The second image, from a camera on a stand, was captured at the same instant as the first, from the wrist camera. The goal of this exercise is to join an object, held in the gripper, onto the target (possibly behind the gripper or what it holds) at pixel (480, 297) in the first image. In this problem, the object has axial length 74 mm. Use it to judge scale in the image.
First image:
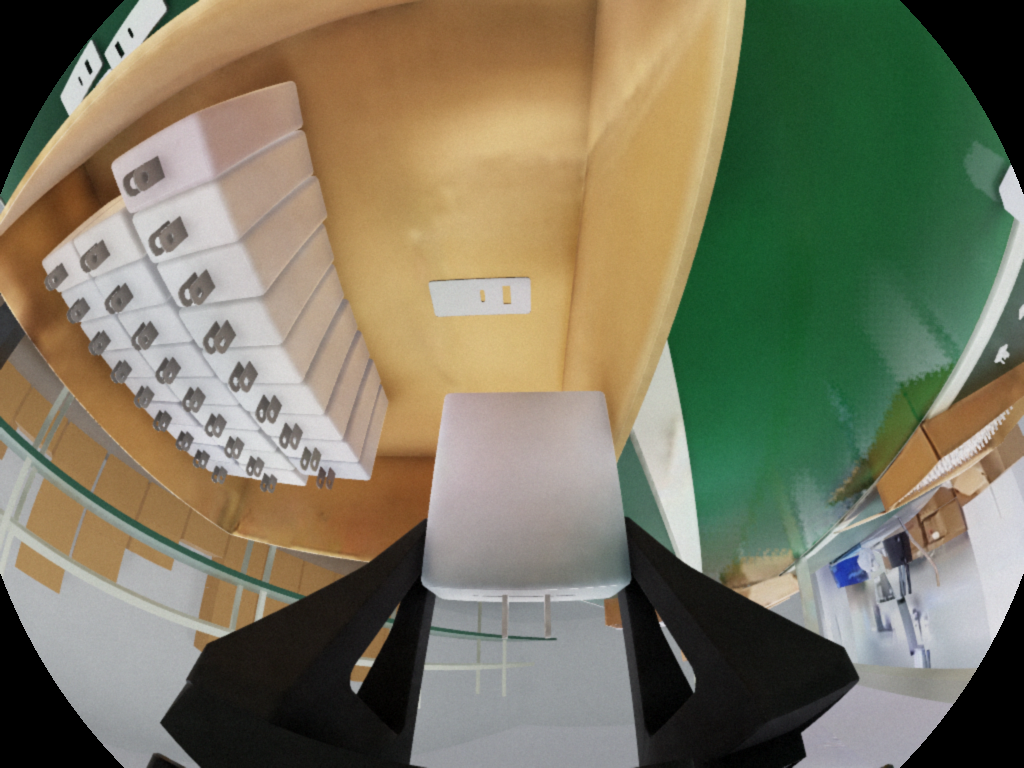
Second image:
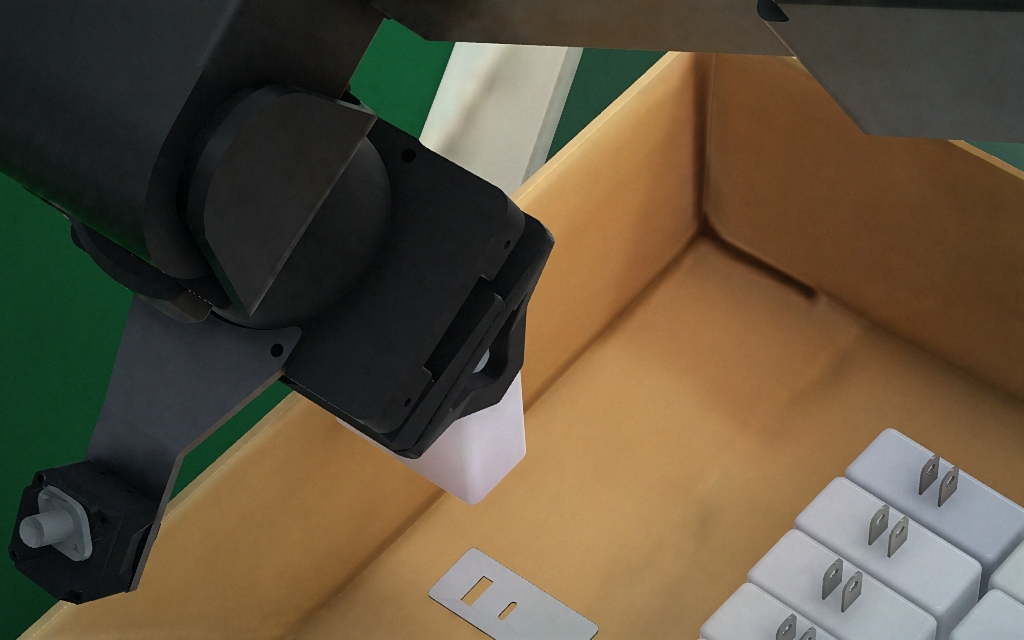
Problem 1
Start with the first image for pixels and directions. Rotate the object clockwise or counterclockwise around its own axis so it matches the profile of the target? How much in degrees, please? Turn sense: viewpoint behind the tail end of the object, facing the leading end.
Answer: 0°

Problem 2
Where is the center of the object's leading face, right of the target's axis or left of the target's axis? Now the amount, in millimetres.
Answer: right, 20.7 mm

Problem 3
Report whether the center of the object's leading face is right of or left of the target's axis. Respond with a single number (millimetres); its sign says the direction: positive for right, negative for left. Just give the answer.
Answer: 20.7

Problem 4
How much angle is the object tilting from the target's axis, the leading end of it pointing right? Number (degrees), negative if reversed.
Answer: 0

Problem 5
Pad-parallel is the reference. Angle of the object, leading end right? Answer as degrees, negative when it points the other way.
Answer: 0

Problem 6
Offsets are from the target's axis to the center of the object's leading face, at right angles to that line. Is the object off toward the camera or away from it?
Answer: toward

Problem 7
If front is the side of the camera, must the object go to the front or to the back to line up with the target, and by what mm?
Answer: To the back, 8.0 mm.

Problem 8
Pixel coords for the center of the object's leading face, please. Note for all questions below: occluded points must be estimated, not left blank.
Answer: (525, 414)

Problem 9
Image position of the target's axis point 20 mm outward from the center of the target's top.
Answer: (477, 322)

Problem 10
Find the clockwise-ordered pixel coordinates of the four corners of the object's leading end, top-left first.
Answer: (443, 392), (606, 390), (595, 433), (455, 435)

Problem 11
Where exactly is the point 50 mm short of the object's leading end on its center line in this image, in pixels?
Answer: (526, 555)

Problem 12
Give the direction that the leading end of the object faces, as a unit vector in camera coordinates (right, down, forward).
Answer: [0.01, -0.76, 0.65]

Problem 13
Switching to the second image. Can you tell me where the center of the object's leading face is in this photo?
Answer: (430, 434)

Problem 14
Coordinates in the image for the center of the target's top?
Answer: (513, 610)

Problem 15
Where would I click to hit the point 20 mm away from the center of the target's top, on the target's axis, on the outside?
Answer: (510, 572)

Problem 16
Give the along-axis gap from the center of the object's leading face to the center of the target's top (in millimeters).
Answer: 77.3 mm

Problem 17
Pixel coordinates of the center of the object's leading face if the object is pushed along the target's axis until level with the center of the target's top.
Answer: (447, 588)

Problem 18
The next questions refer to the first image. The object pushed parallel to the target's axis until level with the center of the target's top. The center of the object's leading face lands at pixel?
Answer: (522, 286)
